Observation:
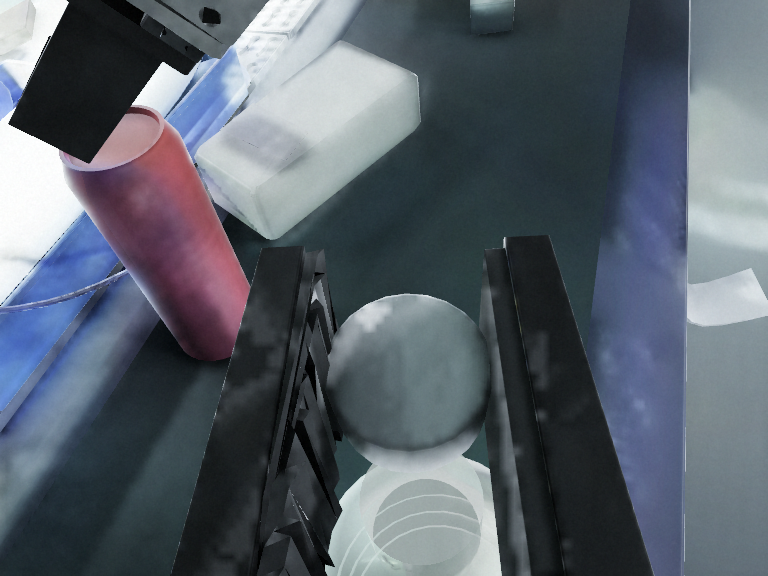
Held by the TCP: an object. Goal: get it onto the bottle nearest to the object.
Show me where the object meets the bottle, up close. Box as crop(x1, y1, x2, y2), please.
crop(170, 156, 590, 576)
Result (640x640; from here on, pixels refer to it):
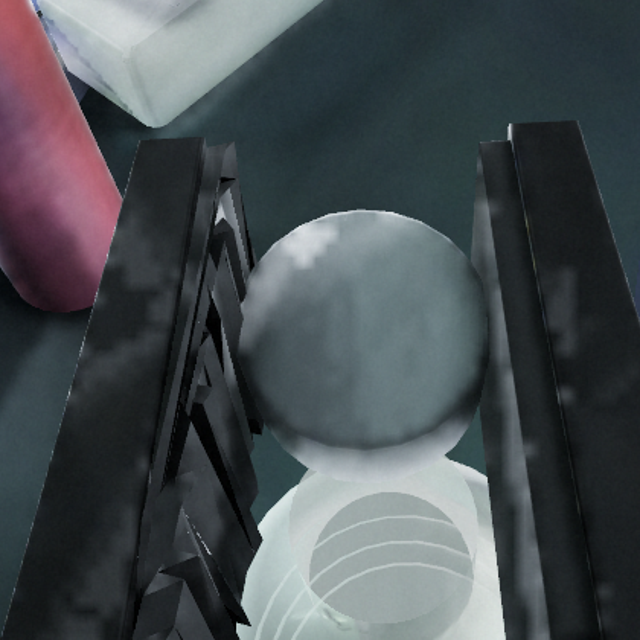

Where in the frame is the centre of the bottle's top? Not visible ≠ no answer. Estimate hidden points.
(382,521)

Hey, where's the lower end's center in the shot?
(367,368)

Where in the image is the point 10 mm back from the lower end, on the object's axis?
(363,333)

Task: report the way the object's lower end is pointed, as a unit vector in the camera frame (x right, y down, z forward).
[0.08, 0.51, 0.86]

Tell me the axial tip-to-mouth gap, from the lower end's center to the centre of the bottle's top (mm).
16.8

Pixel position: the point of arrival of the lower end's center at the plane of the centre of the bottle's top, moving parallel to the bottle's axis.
(376,432)

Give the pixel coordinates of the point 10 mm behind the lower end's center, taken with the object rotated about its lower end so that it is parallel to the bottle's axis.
(360,322)

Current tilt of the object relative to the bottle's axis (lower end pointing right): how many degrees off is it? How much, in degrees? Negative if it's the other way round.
-1

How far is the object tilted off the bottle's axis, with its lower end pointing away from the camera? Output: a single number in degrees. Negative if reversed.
7

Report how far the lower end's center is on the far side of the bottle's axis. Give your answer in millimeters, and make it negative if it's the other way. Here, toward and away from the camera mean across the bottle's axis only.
10.9
